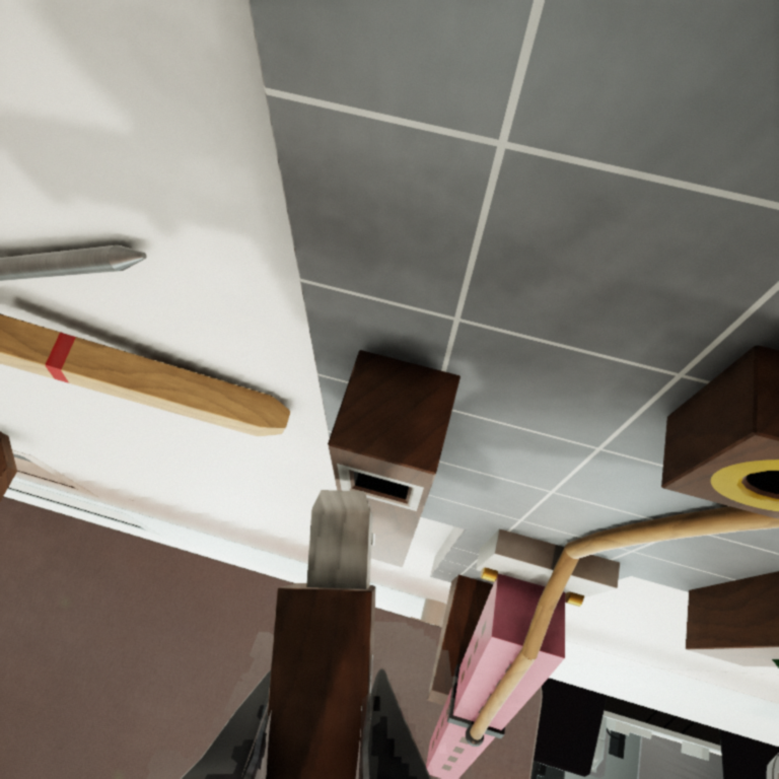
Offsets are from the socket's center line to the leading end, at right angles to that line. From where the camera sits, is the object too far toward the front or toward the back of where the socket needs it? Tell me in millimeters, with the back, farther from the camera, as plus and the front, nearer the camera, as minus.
-2.4 mm

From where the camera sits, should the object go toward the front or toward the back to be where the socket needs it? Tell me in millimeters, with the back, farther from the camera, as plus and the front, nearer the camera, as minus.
+2.4 mm

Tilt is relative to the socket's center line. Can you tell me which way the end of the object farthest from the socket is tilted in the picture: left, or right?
Right

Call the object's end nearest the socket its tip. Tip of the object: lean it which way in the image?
Right

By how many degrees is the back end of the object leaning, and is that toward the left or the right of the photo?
14°, toward the right.

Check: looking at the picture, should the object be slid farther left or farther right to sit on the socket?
Farther right

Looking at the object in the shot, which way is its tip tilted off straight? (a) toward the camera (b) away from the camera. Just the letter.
a

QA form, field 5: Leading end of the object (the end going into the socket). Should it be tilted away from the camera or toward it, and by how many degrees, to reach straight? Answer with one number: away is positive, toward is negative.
7°

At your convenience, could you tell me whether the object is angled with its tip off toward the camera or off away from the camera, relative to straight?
Toward
